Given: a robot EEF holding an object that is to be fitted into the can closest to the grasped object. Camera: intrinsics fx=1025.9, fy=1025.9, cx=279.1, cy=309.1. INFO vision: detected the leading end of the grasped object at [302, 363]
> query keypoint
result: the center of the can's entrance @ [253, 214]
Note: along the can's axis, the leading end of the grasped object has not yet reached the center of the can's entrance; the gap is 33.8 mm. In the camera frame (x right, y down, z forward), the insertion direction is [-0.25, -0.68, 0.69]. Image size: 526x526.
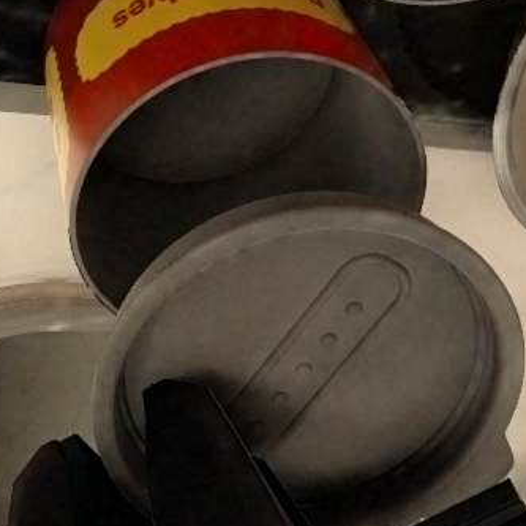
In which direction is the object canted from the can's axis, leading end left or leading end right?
Right

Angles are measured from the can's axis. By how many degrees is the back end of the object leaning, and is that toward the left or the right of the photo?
2°, toward the left.

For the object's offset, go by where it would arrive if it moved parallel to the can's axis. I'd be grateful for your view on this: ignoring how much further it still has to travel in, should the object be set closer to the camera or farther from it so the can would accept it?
closer

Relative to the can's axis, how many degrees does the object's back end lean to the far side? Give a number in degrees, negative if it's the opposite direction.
-11

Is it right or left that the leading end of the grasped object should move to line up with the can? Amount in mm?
1 mm right

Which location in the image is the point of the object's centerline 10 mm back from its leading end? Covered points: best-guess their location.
[314, 403]

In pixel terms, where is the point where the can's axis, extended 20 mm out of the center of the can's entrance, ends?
[281, 289]

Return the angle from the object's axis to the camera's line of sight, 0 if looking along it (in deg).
38

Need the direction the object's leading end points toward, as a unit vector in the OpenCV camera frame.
[-0.17, -0.55, 0.82]

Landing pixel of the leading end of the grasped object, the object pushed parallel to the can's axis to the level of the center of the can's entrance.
[252, 230]

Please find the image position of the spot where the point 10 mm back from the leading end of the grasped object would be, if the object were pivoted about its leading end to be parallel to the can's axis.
[319, 411]
